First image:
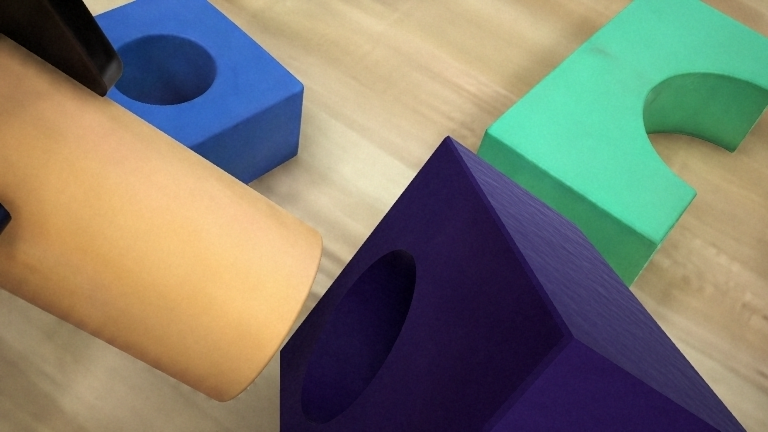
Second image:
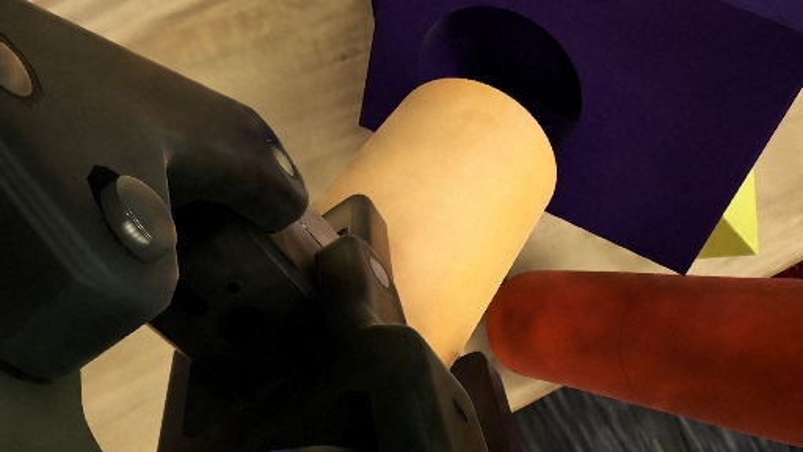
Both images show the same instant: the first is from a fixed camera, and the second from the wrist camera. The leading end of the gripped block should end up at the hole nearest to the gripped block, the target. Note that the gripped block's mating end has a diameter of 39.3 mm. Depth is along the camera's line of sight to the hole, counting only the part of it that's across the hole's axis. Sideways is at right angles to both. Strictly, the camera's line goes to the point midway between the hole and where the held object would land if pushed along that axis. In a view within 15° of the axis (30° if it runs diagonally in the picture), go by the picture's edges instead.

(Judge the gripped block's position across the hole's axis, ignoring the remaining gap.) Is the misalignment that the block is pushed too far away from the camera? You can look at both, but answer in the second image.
Yes
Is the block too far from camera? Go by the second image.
Yes
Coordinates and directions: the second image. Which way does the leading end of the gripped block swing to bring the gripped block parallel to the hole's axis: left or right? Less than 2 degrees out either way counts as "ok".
ok
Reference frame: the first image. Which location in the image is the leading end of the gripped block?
[269, 314]
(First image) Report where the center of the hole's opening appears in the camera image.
[356, 333]
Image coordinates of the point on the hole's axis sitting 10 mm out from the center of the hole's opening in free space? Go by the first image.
[317, 311]
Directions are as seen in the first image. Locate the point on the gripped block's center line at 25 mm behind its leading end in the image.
[159, 252]
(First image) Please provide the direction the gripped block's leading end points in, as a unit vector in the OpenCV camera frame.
[0.80, 0.52, 0.31]
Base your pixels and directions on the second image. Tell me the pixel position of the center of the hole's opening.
[496, 88]
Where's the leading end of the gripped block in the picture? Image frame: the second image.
[473, 154]
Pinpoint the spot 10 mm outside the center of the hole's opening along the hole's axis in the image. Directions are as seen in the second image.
[479, 111]
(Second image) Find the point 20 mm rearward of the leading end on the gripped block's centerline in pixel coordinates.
[434, 209]
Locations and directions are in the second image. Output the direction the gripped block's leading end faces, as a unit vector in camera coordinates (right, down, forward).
[0.46, -0.61, 0.65]
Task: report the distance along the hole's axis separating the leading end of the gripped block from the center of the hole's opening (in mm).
18.7
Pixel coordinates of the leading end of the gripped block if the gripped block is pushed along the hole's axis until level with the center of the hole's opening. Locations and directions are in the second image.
[505, 108]
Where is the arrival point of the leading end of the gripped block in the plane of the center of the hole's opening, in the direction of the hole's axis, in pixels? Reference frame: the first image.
[345, 357]
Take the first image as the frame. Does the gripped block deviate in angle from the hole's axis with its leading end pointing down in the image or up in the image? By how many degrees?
0 degrees
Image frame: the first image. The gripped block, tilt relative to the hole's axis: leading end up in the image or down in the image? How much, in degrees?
0 degrees
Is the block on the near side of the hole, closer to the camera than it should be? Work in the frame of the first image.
Yes
